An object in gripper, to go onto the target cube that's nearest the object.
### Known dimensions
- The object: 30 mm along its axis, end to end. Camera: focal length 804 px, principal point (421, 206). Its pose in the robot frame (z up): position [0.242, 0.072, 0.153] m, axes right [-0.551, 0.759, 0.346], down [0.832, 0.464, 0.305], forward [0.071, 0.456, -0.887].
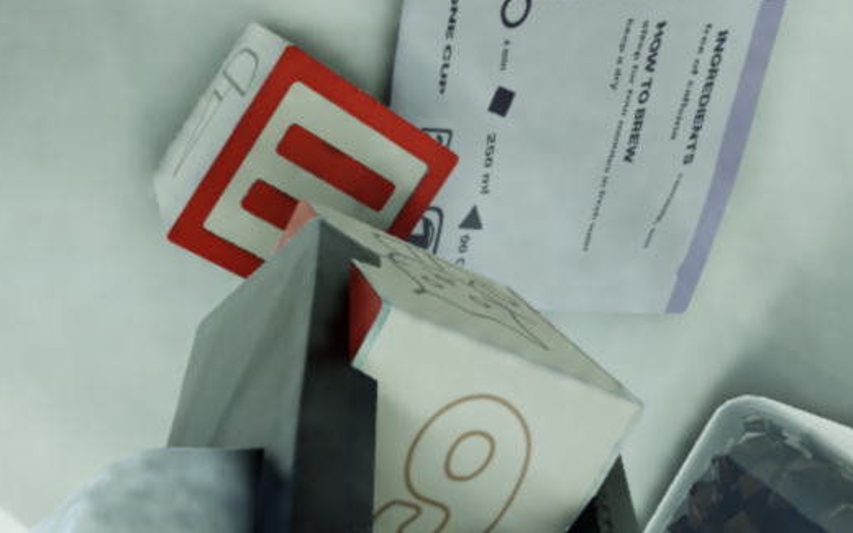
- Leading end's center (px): (355, 349)
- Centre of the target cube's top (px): (321, 196)
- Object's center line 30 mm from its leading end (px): (448, 502)
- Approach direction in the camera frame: [-0.35, -0.31, 0.89]
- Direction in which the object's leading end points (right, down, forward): [-0.35, -0.29, 0.89]
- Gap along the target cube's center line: 15.9 mm
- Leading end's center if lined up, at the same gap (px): (353, 237)
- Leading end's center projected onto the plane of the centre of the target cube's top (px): (324, 296)

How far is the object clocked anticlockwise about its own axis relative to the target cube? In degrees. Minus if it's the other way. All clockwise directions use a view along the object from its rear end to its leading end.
6

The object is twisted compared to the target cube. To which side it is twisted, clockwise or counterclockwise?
Counterclockwise

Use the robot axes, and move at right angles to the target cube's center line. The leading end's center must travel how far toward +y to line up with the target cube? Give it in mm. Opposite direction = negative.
-8.4

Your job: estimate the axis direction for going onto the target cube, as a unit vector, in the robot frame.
[0.00, 0.00, -1.00]

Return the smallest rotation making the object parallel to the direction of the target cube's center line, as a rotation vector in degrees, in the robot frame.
[-1, 1, 0]

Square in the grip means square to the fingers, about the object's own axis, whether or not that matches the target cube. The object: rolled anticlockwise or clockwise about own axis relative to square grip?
Anticlockwise

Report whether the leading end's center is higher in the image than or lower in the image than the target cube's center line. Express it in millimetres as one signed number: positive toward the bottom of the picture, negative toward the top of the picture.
14.6

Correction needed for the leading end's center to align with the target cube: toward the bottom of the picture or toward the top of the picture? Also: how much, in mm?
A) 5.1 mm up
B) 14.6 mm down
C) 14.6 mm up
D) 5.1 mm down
C

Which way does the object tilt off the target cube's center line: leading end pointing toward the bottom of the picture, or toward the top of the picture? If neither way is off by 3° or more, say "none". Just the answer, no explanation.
none

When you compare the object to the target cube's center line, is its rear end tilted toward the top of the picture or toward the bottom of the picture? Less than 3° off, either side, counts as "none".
none
